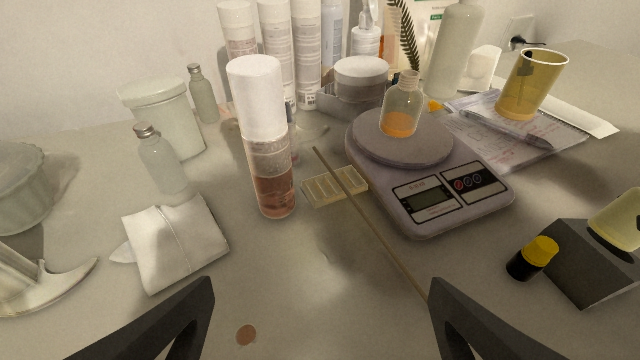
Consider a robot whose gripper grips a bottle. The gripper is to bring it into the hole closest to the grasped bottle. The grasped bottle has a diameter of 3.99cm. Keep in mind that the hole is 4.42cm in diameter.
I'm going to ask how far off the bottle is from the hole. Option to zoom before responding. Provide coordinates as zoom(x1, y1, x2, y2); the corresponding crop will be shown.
zoom(540, 190, 640, 290)
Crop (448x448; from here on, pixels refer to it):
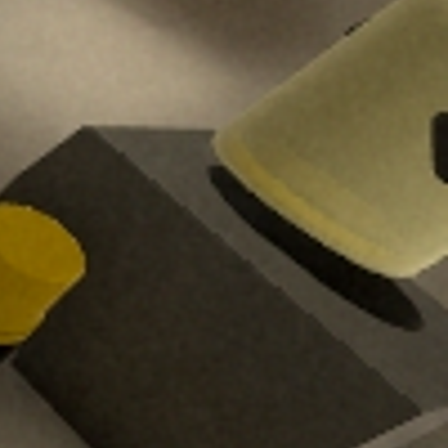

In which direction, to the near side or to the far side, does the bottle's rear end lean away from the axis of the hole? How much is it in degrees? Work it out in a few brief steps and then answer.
If it were straight, the bottle would be seen about 77° from end-on
It's seen about 78° from end-on
Its rear end leans 78 - 77 = 1° to the far side, so its leading end points to the near side
Answer: Far side, 1°
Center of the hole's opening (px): (312,243)
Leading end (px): (301,206)
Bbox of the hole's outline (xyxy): [207, 164, 425, 331]
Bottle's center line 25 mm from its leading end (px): (415,130)
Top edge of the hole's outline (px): (210,164)
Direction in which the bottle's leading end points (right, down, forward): [-0.38, 0.75, 0.55]
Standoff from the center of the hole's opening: 5.2 mm
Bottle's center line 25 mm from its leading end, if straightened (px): (418,132)
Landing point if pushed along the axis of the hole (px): (279,220)
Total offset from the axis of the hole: 6.8 mm
